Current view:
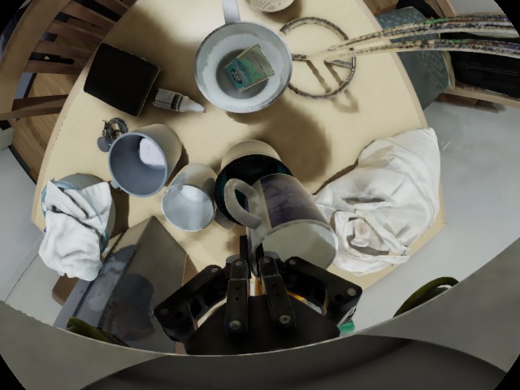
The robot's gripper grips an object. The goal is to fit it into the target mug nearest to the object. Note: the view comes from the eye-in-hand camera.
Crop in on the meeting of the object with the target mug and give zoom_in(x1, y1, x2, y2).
zoom_in(150, 110, 360, 320)
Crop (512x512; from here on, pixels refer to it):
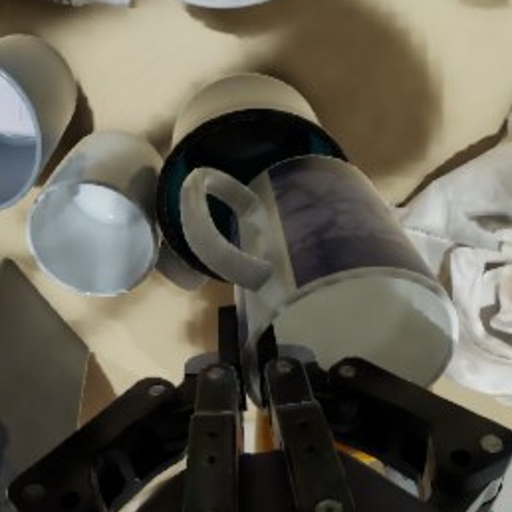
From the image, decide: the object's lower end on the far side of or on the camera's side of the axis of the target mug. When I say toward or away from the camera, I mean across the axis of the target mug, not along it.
far side
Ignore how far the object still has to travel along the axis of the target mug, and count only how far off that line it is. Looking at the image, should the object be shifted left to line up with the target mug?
Yes
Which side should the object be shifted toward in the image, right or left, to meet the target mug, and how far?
Left, 21.9 mm
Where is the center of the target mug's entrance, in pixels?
(257, 207)
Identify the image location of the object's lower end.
(307, 226)
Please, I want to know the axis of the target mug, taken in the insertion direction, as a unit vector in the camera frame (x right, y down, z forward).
[-0.09, -0.48, 0.87]
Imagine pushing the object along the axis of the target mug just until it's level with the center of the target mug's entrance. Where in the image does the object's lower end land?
(301, 209)
